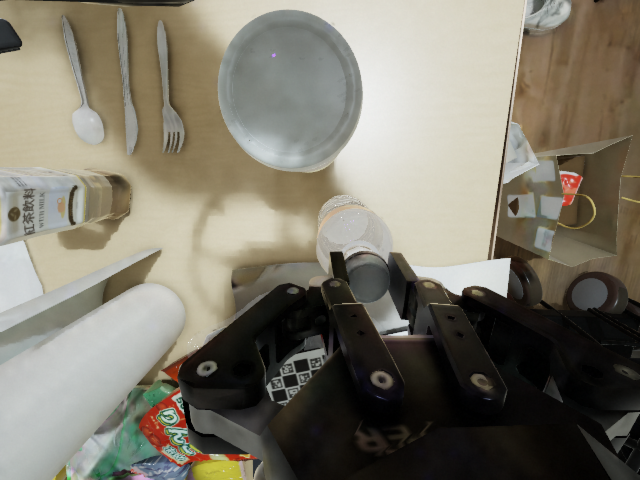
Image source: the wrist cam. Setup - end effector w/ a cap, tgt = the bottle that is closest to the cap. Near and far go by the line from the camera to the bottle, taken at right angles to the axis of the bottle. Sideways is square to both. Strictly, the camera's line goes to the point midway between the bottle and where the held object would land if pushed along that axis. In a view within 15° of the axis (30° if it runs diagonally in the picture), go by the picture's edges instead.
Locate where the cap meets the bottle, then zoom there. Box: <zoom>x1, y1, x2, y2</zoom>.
<zoom>310, 220, 410, 320</zoom>
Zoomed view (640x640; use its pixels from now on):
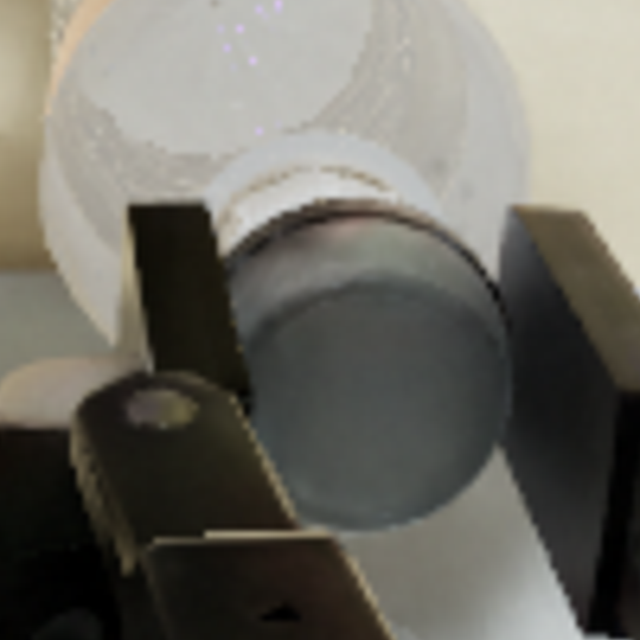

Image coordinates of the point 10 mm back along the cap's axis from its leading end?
(364, 399)

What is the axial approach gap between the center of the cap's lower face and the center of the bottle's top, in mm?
30.5 mm

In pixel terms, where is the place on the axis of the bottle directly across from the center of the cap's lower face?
(367, 396)

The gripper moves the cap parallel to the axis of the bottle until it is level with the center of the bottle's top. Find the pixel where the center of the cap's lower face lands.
(306, 253)

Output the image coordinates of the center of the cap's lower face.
(345, 349)

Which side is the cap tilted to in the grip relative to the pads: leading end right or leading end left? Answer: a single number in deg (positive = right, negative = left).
0

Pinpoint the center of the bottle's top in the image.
(325, 293)

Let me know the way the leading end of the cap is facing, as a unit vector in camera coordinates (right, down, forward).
[-0.02, -0.32, 0.95]

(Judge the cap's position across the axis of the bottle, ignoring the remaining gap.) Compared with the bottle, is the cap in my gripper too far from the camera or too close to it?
It's too close to the camera.

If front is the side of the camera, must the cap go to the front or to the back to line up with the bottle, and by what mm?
To the back, 5.0 mm.
